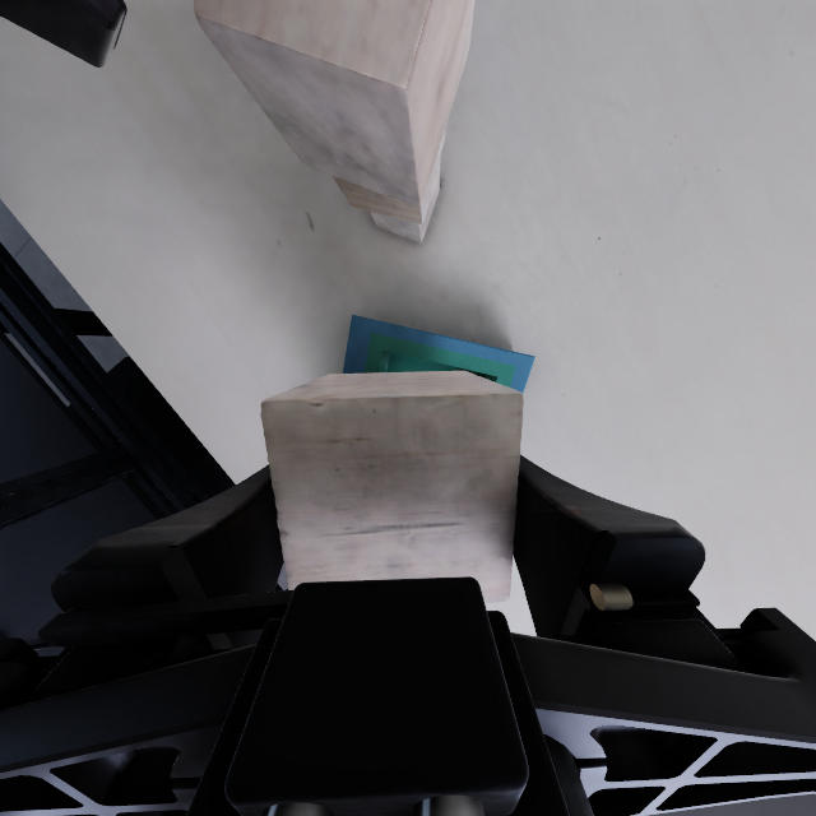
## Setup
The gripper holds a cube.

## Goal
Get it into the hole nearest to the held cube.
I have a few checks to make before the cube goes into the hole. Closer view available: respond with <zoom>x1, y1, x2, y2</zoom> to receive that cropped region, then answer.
<zoom>210, 290, 560, 640</zoom>
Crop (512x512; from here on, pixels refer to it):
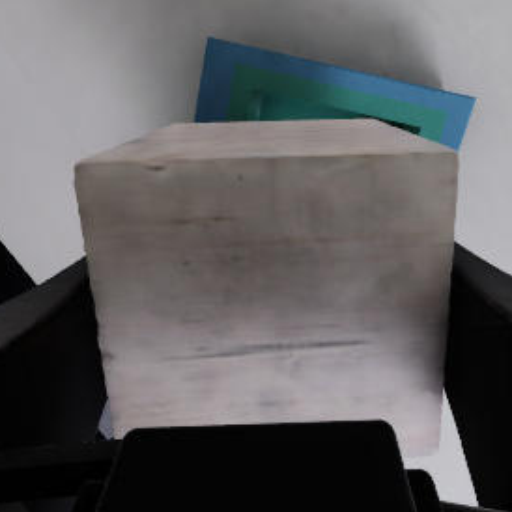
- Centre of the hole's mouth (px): [316, 186]
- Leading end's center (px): [277, 212]
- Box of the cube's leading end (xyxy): [174, 117, 373, 299]
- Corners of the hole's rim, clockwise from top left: [252, 88], [421, 127], [374, 277], [222, 239]
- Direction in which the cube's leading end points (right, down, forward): [-0.02, -0.22, 0.97]
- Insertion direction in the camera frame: [0.10, -0.23, 0.97]
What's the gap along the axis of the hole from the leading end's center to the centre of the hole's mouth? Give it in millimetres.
Can't tell exactly at this size: about 23 to 44 mm. A closer look would settle it.
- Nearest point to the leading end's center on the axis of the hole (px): [313, 206]
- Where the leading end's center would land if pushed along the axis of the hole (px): [285, 192]
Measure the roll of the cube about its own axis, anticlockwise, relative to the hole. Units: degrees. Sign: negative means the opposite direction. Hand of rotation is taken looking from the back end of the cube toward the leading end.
+14
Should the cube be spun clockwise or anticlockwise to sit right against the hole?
clockwise
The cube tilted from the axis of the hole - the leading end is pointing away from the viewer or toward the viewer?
Away
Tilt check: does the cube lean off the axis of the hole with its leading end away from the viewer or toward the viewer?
Away
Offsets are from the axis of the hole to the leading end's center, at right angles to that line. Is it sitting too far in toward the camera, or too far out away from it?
Too far out away from it
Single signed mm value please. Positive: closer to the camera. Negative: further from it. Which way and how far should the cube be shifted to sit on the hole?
6.7
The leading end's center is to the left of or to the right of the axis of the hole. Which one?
Left
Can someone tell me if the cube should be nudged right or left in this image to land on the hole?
It should be nudged right.
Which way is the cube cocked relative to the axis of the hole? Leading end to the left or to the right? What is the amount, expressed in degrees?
Left, 7°
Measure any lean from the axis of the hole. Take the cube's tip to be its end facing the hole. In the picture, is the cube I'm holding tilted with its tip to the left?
Yes
